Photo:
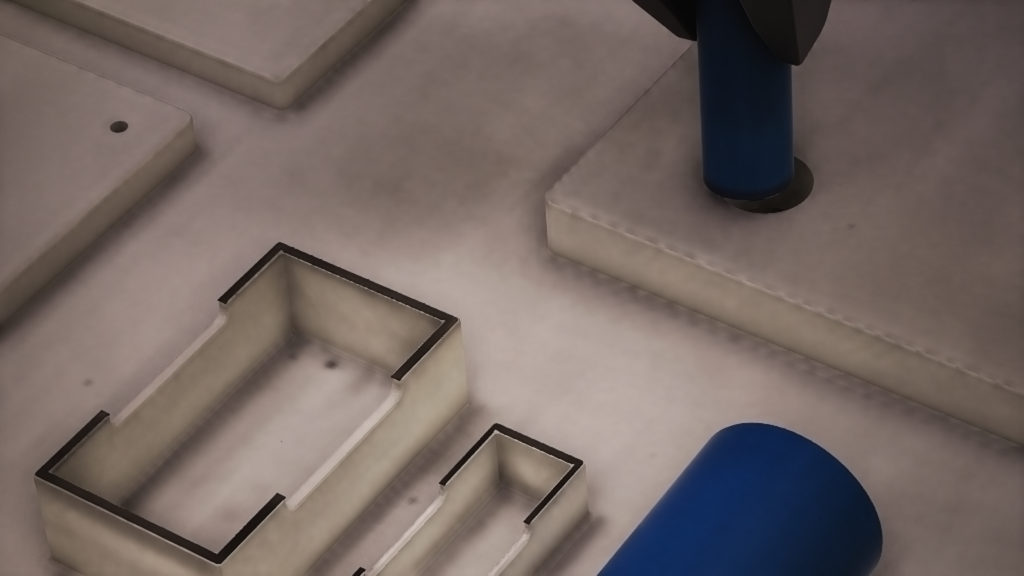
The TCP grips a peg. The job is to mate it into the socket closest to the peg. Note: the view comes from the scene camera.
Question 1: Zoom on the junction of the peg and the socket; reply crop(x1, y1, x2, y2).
crop(470, 0, 840, 370)
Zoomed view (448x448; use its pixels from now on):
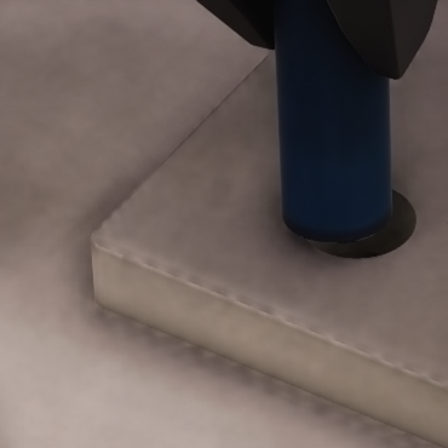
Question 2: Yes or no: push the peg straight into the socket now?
No. Tilt the peg's upper end 8.2° towards the camera, pivoting on its lower end. Shift the peg 2.9 mm right and 1.4 mm away from the camera. Then push it straight in.
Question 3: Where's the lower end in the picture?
(337, 215)
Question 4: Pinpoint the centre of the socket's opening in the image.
(357, 219)
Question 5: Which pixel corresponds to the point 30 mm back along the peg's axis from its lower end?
(331, 35)
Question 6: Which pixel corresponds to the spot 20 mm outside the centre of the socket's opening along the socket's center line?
(356, 112)
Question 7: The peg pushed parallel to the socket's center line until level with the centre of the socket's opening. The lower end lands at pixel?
(337, 226)
